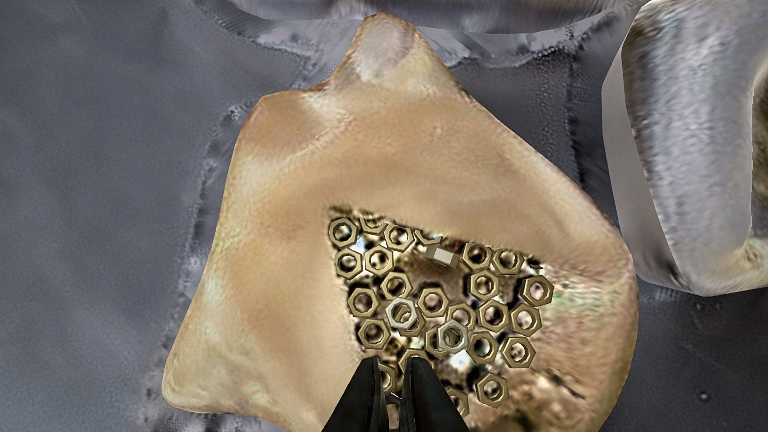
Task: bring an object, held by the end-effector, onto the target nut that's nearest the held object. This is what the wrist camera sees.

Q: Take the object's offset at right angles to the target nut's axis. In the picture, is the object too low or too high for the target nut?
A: It's too low in the picture.

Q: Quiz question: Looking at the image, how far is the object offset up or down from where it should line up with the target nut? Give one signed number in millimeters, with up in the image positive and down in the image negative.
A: -7.8 mm

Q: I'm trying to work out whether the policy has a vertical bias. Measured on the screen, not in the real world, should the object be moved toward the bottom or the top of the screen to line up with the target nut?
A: Top

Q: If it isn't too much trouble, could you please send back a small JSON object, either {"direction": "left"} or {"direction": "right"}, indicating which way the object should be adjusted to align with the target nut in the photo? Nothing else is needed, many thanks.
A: {"direction": "right"}

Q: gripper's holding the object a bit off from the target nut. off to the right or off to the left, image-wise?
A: to the left

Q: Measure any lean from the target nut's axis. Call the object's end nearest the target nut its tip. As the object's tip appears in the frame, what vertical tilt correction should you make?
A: Tip tilted up
